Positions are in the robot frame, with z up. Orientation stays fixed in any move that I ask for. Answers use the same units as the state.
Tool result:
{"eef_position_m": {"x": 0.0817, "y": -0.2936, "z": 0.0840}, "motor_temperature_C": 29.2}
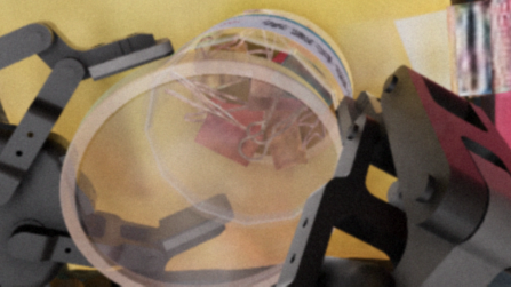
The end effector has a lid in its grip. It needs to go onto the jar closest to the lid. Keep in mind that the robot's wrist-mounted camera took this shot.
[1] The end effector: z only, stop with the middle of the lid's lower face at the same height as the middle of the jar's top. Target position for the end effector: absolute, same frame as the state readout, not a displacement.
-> {"x": 0.0817, "y": -0.2936, "z": 0.0468}
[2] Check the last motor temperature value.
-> 29.2 C
